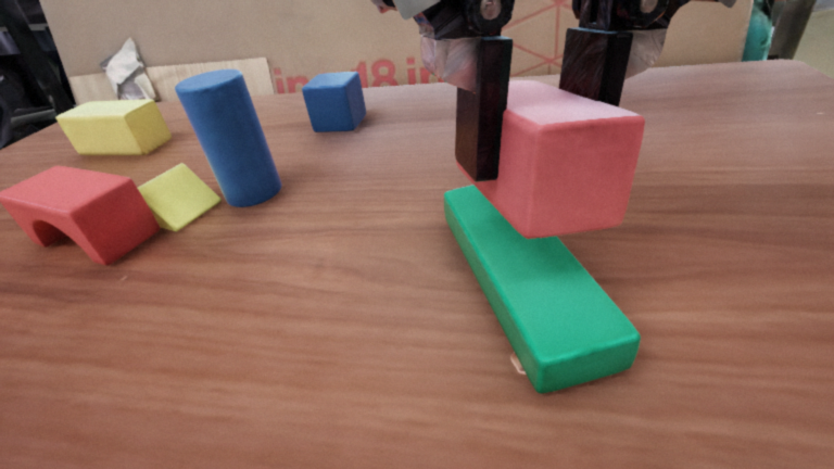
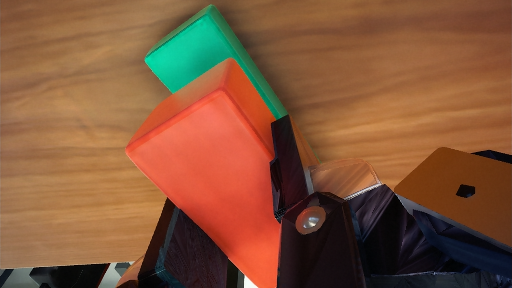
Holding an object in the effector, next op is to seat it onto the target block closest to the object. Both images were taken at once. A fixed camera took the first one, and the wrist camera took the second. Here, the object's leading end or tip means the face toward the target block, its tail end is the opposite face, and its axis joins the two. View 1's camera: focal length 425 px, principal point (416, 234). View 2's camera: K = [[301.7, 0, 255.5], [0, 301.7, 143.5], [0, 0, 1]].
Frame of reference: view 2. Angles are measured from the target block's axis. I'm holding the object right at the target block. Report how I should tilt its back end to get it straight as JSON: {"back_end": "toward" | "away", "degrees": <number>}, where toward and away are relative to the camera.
{"back_end": "away", "degrees": 10}
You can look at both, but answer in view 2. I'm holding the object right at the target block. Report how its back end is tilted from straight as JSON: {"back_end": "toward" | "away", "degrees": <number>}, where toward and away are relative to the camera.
{"back_end": "toward", "degrees": 10}
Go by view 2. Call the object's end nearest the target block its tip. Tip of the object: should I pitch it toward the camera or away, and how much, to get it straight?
Toward, 10°
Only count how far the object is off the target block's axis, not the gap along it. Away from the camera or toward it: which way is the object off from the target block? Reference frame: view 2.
toward
